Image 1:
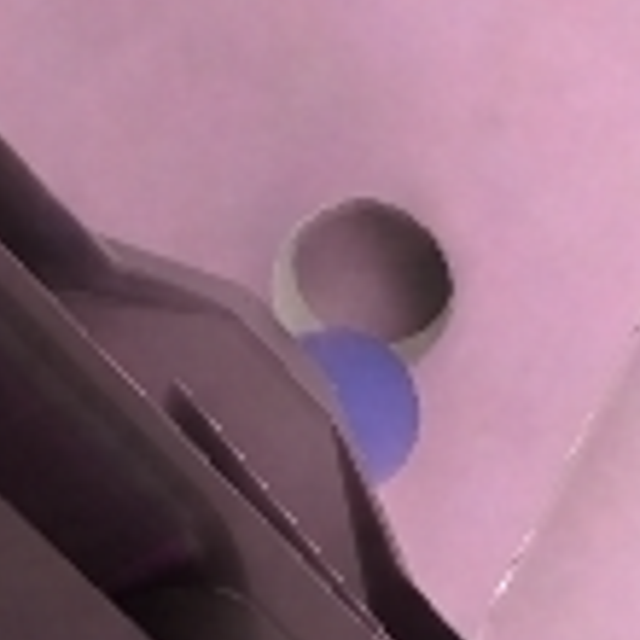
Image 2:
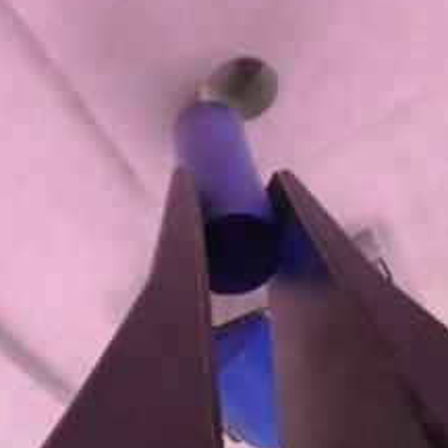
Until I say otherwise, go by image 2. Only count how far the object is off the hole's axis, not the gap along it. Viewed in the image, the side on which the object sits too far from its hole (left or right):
Left
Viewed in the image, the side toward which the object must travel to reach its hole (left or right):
Right
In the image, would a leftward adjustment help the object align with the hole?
No
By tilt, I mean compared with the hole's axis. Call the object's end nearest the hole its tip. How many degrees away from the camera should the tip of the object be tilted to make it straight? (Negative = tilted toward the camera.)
-13°
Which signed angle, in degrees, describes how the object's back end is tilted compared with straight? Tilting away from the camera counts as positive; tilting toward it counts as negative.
-13°
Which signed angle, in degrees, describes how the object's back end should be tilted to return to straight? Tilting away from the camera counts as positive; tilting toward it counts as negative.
+13°
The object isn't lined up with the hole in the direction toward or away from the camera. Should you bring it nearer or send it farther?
Nearer
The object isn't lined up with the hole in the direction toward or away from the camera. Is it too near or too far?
Too far
